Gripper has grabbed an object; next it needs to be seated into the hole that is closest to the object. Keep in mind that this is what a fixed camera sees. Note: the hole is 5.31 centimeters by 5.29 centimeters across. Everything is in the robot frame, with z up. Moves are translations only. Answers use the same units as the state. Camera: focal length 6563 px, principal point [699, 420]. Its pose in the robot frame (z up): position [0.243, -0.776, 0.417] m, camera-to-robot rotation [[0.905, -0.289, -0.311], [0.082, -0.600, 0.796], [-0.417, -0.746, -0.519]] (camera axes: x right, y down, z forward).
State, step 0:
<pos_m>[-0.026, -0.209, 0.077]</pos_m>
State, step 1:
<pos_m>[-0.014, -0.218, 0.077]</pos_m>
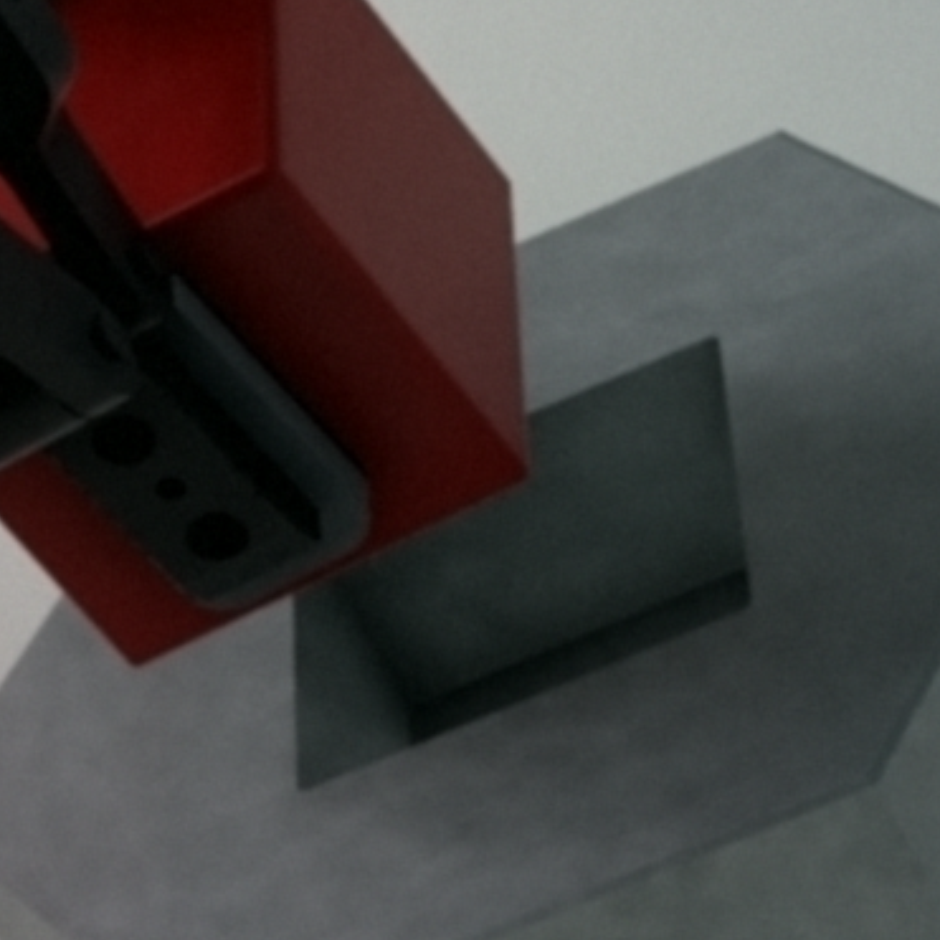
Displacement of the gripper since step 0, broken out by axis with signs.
[0.012, -0.009, 0.000]
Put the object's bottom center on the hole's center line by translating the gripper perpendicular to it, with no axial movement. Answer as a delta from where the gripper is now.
[0.013, -0.005, 0.000]
